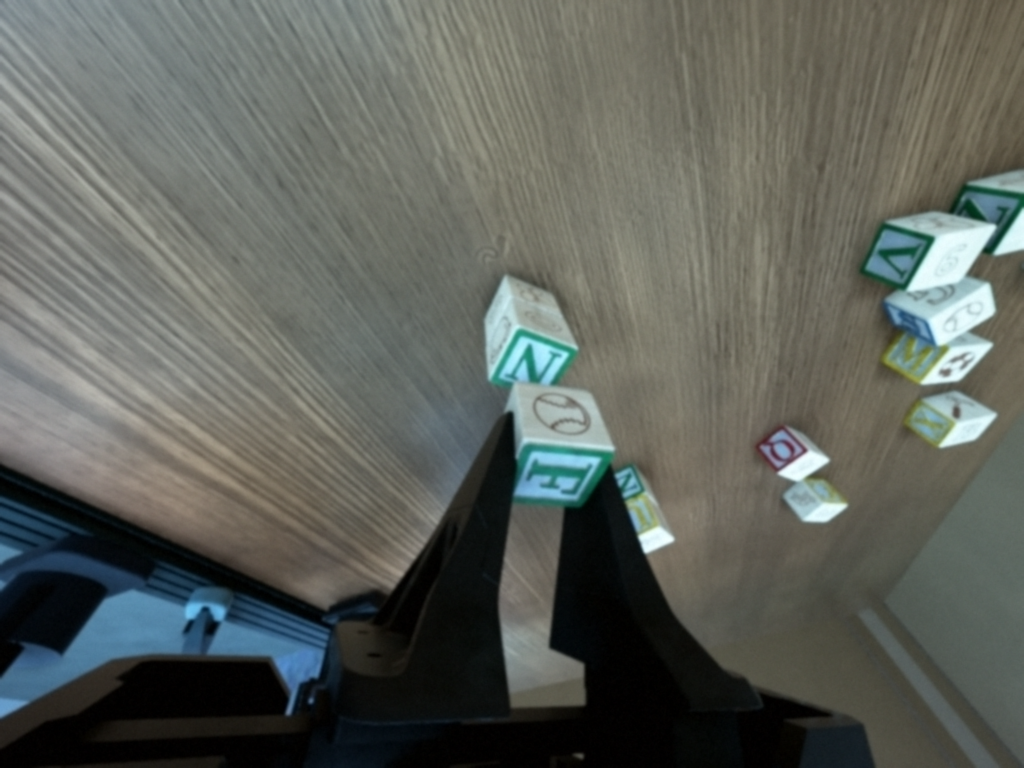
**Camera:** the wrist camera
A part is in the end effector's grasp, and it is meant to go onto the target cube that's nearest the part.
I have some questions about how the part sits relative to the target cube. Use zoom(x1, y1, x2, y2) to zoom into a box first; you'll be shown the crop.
zoom(410, 210, 680, 480)
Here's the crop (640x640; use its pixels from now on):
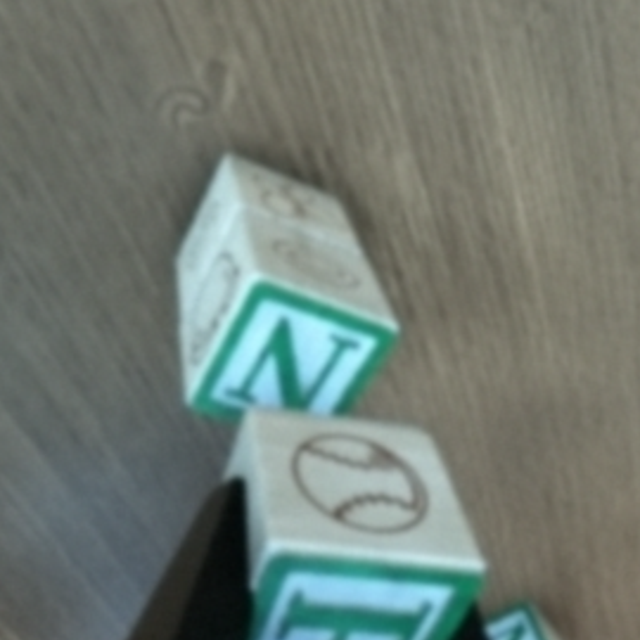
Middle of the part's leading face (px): (311, 484)
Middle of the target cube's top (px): (292, 371)
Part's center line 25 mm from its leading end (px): (340, 609)
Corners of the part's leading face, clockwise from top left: (247, 401), (427, 427), (365, 554), (203, 537)
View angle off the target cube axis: 37°
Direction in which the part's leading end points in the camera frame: [-0.10, -0.62, 0.78]
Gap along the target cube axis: 24.9 mm
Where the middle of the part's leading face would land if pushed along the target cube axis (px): (288, 392)
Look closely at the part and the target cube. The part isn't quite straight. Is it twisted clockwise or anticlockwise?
anticlockwise
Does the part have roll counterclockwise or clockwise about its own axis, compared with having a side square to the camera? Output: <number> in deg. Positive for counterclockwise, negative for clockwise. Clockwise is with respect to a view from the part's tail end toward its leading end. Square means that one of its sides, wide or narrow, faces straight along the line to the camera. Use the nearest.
-27
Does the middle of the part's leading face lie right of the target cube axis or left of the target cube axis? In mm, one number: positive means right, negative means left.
-1.7
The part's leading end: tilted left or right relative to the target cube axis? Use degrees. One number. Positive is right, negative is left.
1
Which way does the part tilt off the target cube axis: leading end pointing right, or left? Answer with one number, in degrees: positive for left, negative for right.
-1
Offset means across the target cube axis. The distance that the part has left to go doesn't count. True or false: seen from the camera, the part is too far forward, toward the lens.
False
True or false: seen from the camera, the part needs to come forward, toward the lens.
True
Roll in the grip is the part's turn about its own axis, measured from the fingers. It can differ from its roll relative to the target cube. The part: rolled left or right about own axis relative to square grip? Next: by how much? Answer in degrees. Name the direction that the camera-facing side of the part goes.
Left, 12°
